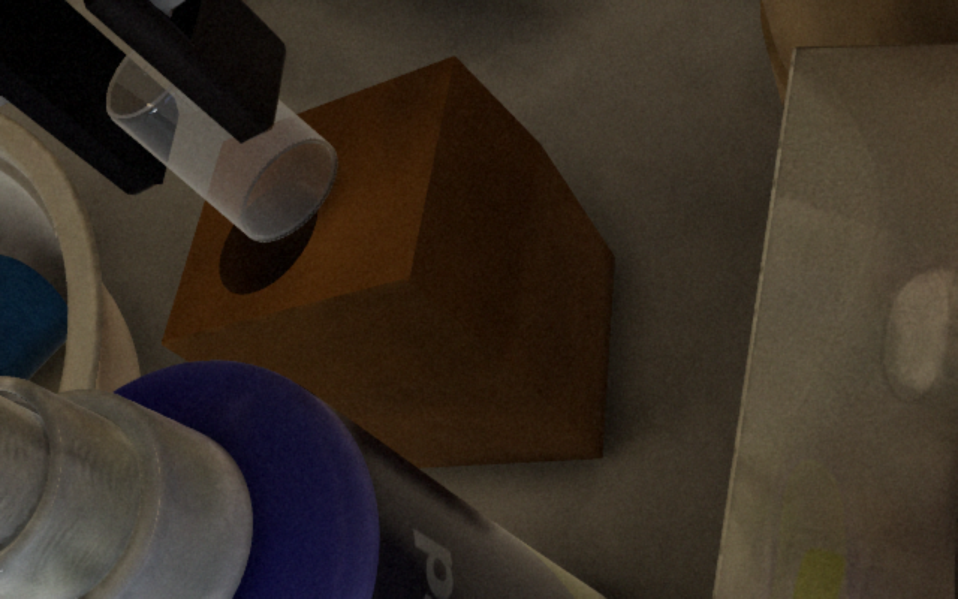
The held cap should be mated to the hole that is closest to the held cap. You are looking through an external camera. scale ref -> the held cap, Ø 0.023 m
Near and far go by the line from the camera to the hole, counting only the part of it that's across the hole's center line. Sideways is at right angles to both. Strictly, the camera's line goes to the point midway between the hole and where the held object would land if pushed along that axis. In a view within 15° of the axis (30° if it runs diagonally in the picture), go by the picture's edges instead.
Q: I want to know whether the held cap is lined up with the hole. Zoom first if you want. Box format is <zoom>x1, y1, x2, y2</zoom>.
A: <zoom>40, 60, 470, 490</zoom>
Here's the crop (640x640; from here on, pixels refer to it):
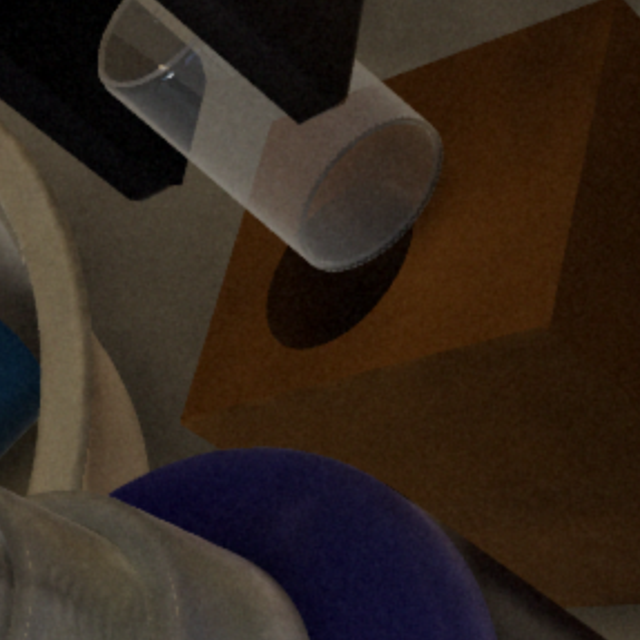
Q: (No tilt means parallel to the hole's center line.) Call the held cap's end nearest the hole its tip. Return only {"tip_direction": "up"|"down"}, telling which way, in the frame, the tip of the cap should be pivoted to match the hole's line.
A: {"tip_direction": "up"}
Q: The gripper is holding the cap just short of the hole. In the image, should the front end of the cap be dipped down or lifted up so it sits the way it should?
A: up
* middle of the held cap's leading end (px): (370, 193)
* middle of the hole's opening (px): (338, 263)
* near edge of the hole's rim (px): (381, 298)
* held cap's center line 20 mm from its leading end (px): (262, 100)
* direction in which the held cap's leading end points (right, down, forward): [0.55, 0.50, 0.67]
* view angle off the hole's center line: 58°
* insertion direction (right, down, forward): [0.58, 0.49, 0.66]
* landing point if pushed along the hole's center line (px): (381, 203)
